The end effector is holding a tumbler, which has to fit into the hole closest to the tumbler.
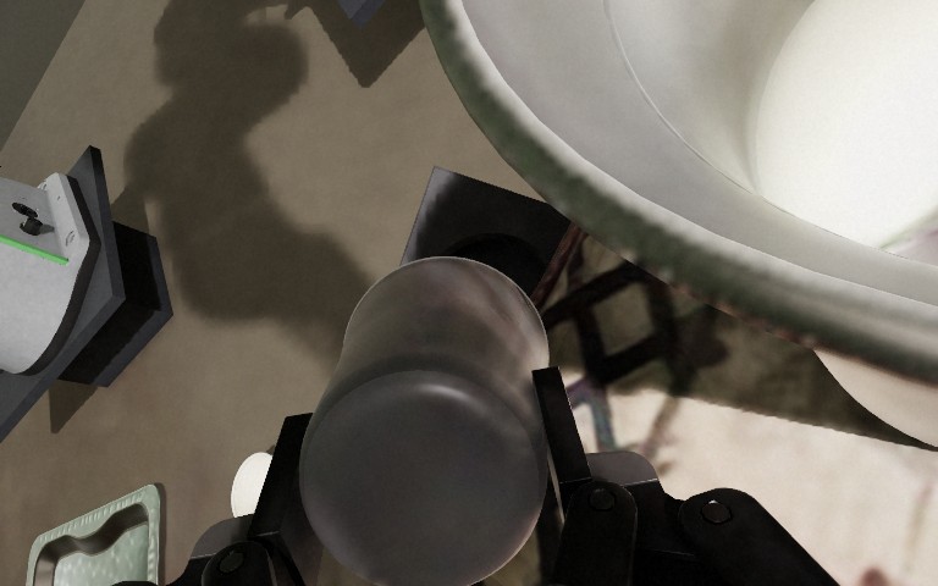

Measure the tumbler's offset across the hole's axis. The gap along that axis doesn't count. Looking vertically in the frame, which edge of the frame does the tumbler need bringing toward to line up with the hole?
The top edge

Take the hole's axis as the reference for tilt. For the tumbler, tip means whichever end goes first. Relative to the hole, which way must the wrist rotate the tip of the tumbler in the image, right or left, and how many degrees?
Right, 1.9 degrees

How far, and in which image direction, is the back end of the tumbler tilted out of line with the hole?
1.9° to the right

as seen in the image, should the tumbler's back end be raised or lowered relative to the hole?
it should be raised.

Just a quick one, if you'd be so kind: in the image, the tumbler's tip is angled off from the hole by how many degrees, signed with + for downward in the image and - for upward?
-9.7°

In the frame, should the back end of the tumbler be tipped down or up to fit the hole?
up

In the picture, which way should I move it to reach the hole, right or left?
right
